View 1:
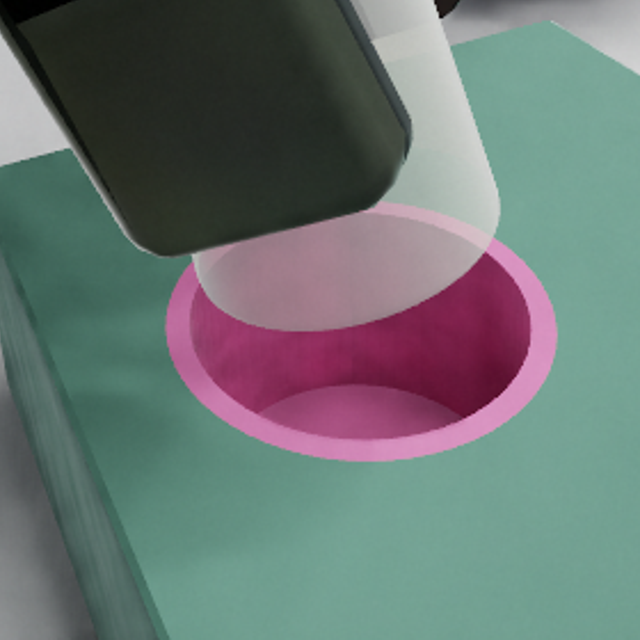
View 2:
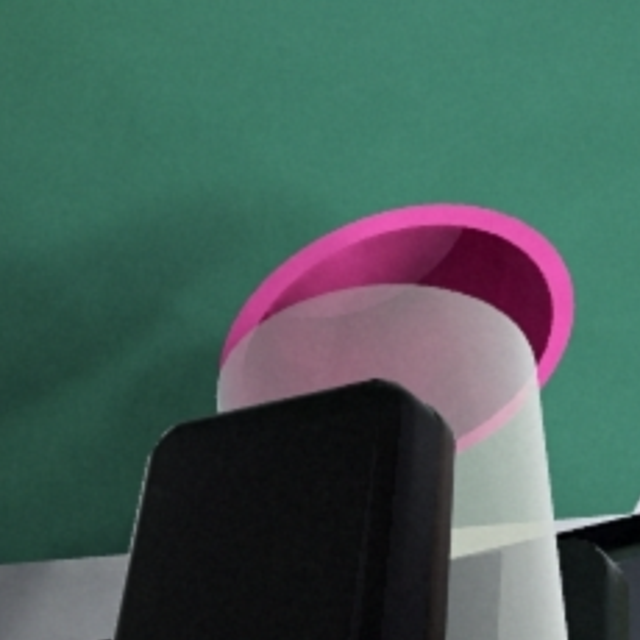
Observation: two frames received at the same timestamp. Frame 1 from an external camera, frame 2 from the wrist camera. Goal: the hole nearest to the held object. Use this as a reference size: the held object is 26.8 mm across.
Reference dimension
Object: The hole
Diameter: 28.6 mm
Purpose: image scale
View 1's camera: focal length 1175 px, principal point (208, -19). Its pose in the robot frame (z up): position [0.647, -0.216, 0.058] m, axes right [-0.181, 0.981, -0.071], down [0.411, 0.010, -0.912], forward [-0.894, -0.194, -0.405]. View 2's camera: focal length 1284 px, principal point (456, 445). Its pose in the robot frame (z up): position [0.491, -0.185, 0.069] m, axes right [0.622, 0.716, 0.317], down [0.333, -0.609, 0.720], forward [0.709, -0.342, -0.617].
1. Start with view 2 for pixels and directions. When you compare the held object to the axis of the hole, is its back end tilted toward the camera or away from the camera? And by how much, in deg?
away, 5°
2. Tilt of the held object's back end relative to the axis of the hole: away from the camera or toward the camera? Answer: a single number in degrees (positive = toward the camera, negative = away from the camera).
-5
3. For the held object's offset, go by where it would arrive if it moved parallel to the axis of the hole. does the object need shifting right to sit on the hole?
yes
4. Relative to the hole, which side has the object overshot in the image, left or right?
Left
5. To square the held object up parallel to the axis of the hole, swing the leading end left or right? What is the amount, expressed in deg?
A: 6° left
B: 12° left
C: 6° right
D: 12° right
B
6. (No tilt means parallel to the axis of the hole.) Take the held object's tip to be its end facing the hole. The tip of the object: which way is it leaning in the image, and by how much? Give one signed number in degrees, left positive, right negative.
-12°
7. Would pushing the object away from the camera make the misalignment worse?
No
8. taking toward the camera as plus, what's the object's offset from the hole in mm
+3.2 mm
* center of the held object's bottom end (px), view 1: (345, 229)
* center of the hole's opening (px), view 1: (357, 311)
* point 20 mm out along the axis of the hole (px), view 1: (352, 107)
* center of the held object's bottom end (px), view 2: (377, 387)
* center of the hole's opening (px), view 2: (402, 354)
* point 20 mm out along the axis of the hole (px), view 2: (475, 525)
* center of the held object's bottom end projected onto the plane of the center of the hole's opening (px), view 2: (360, 345)
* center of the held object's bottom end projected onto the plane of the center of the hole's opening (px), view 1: (346, 278)
